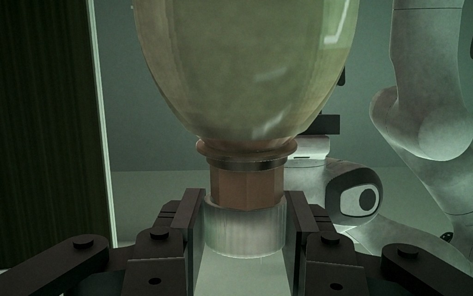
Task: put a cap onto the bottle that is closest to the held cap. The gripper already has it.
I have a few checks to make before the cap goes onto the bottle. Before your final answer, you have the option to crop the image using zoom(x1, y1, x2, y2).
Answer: zoom(180, 120, 320, 260)
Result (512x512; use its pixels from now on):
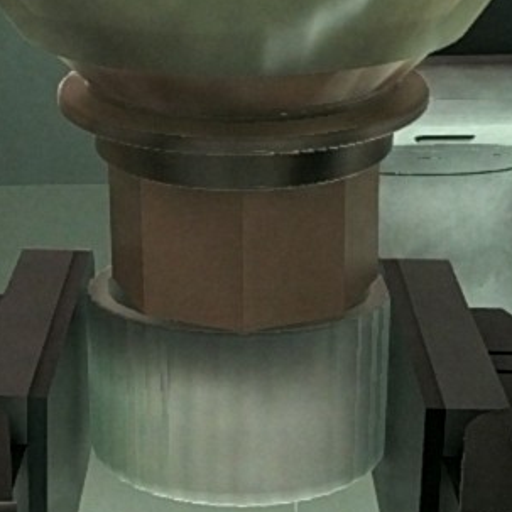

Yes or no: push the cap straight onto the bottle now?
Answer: No. Swing the cap's rear end 6 degrees away from the viewer, pivoting on its leading end. Move the cap 6.7 mm toward the viewer. Then push it straight on.

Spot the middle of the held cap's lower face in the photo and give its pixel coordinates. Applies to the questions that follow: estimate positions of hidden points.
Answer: (238, 284)

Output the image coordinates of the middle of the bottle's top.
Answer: (245, 277)

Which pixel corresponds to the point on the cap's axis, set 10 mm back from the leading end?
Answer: (238, 386)

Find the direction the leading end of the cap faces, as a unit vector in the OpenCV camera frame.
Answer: [0.00, -0.99, -0.17]

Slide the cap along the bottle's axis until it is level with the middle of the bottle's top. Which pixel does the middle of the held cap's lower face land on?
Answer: (238, 249)

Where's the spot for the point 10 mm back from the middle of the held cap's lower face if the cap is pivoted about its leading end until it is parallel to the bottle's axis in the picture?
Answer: (239, 382)

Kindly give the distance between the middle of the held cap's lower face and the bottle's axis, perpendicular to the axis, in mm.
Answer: 6.8
